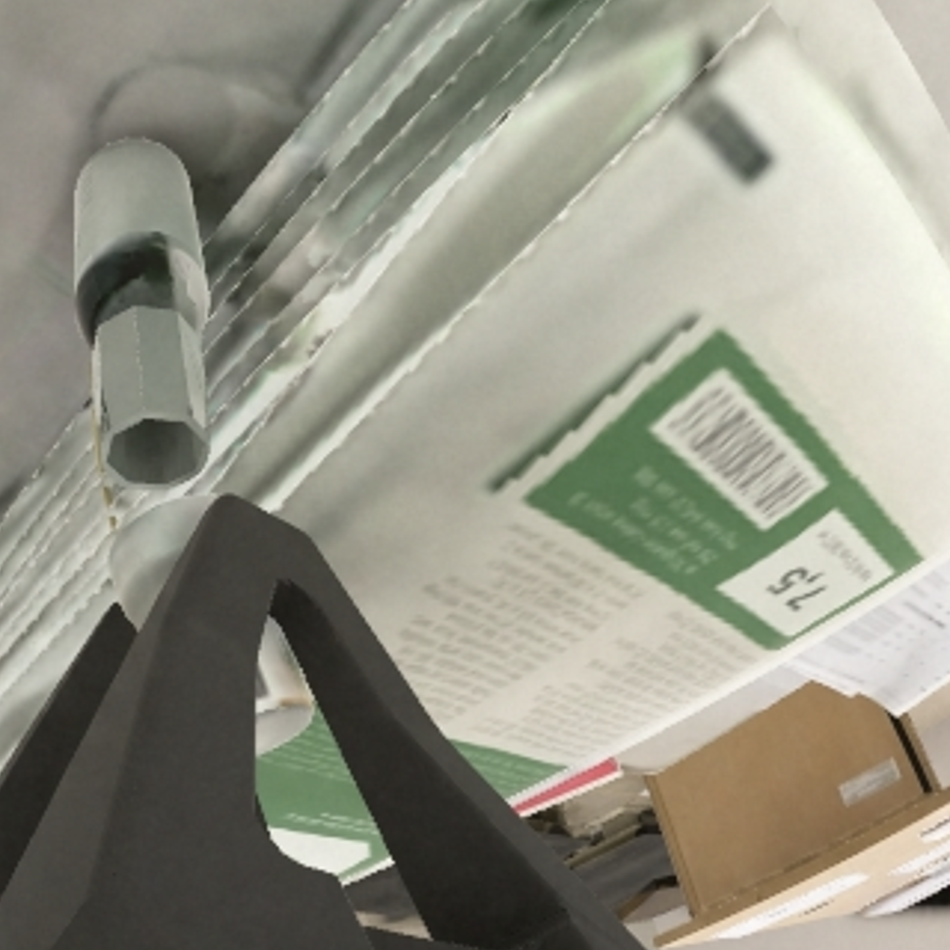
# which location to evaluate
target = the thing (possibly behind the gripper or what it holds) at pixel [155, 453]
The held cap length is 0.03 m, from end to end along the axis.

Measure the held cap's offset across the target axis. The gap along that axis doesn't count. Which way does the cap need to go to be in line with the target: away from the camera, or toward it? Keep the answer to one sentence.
It needs to go toward the camera.
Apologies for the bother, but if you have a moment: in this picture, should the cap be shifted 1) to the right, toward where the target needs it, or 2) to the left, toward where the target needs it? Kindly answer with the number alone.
2
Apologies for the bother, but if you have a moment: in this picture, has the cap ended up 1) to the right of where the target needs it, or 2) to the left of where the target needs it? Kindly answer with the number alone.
1
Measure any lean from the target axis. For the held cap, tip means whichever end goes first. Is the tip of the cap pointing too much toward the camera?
Yes
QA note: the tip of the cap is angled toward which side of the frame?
Left
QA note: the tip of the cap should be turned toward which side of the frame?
Right
